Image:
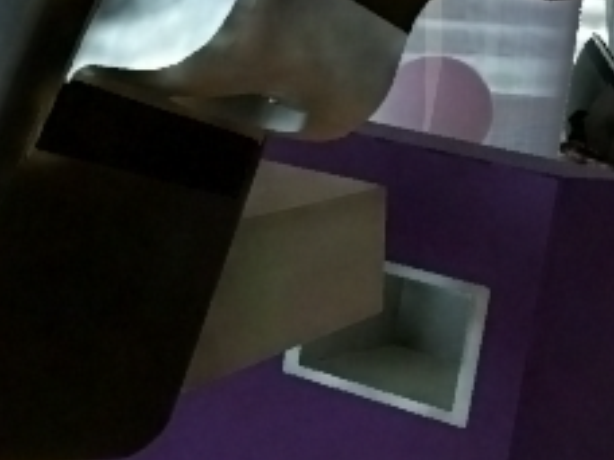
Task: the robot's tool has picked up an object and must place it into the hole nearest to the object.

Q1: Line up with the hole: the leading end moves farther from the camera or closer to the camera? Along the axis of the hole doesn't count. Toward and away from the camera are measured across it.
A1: farther

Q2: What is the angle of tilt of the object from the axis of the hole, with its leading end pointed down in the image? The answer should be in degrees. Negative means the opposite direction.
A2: -10

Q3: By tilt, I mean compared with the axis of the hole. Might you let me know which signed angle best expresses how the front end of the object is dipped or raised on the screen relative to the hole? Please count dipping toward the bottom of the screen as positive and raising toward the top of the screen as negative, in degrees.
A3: -10°

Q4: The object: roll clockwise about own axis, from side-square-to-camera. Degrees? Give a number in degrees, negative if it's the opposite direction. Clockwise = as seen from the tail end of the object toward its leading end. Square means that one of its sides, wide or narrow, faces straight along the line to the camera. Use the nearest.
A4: 22

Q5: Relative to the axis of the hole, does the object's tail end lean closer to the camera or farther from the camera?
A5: farther

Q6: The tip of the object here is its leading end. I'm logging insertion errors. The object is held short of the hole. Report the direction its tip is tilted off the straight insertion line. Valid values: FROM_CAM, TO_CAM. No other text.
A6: TO_CAM

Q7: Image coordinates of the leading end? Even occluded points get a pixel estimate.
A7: (299, 229)

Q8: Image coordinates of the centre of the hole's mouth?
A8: (382, 331)

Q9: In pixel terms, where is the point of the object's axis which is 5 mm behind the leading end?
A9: (262, 238)

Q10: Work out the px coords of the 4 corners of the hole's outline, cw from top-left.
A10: (316, 254), (473, 295), (452, 412), (297, 364)

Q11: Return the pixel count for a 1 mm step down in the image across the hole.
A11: 7.5

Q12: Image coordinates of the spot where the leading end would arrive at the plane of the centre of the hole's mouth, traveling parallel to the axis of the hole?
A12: (404, 225)

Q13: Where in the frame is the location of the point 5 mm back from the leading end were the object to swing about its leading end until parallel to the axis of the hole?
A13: (263, 230)
